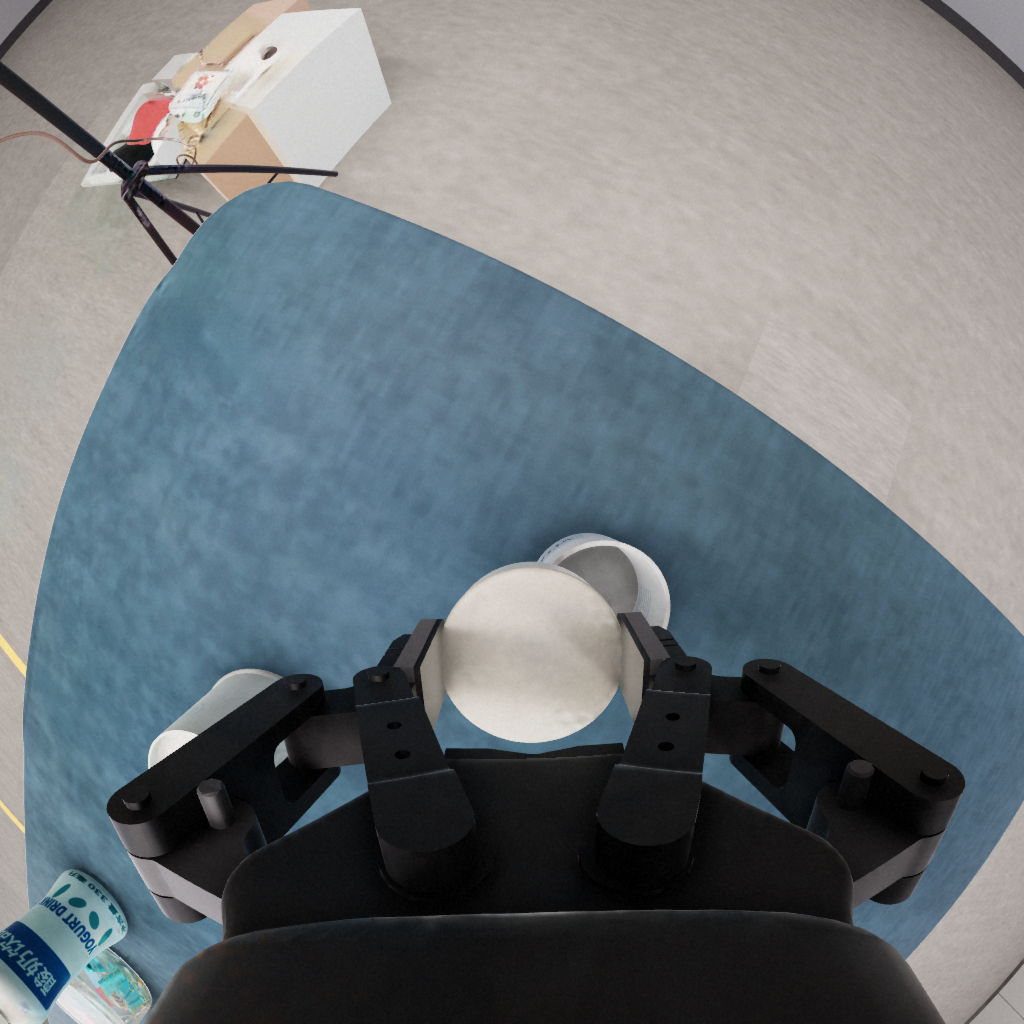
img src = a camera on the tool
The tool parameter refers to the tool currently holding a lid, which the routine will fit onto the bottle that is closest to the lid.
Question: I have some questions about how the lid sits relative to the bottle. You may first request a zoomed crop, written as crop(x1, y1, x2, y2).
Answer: crop(270, 440, 720, 890)
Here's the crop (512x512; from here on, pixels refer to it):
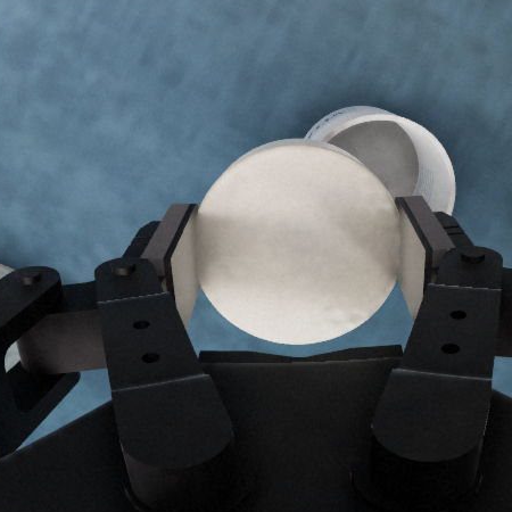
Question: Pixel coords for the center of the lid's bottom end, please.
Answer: (297, 230)
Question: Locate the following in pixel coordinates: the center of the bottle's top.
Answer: (378, 194)
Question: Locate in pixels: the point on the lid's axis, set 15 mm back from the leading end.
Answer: (297, 246)
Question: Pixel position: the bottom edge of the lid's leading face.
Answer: (296, 314)
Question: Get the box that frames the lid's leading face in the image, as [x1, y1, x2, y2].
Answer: [204, 138, 389, 314]
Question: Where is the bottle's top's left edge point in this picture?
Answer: (298, 195)
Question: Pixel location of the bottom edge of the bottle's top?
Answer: (376, 270)
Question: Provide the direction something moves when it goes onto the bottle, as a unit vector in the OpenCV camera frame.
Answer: [0.01, -0.01, 1.00]
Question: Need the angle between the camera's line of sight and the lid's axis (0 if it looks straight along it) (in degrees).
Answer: 16°
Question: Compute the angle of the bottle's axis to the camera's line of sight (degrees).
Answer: 15°
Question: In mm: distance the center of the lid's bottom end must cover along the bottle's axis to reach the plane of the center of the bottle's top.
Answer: Unclear when looking along the axis: roughly 7 to 25 mm. A look from the side would settle it.
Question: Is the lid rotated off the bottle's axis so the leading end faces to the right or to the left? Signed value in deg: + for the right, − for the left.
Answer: +1
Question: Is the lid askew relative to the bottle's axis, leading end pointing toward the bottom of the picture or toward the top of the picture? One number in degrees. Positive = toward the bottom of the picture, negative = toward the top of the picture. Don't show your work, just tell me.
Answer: -1
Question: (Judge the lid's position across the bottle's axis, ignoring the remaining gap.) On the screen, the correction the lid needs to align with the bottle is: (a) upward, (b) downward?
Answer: (a) upward
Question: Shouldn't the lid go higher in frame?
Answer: Yes
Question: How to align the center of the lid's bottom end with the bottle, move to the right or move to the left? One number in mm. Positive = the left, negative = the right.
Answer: -24.9
